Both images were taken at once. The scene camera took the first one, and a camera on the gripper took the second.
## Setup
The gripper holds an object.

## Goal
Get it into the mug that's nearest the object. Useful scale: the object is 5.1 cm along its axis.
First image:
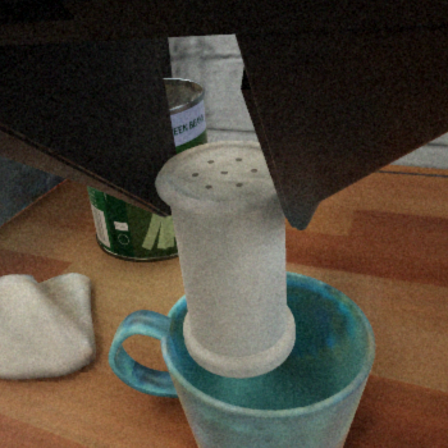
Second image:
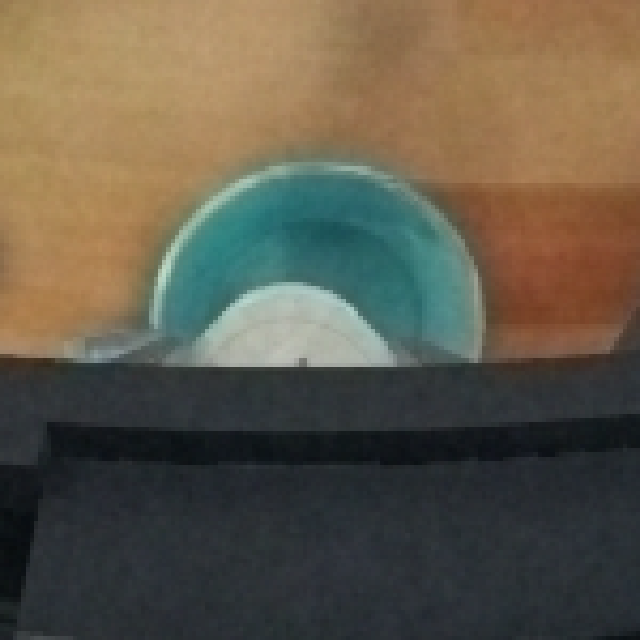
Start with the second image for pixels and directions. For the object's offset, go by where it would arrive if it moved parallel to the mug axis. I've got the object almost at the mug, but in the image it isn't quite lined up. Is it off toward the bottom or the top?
bottom
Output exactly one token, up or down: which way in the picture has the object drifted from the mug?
down
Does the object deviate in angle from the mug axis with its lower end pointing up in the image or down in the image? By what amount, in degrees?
5° up
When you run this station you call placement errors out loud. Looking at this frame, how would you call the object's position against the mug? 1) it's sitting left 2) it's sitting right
1
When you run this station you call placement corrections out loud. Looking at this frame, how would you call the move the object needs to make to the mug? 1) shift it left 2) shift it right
2
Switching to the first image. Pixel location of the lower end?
(239, 334)
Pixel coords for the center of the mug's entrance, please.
(263, 328)
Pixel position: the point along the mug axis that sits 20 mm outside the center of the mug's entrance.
(261, 270)
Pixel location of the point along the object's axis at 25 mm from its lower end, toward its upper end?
(232, 263)
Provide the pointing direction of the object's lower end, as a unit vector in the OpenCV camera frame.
[0.14, 0.82, 0.55]
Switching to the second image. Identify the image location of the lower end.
(289, 364)
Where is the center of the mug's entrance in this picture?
(318, 320)
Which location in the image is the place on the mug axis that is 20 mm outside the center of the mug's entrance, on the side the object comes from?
(319, 318)
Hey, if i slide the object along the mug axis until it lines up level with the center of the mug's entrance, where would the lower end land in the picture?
(290, 364)
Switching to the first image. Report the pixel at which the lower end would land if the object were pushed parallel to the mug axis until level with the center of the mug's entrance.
(239, 345)
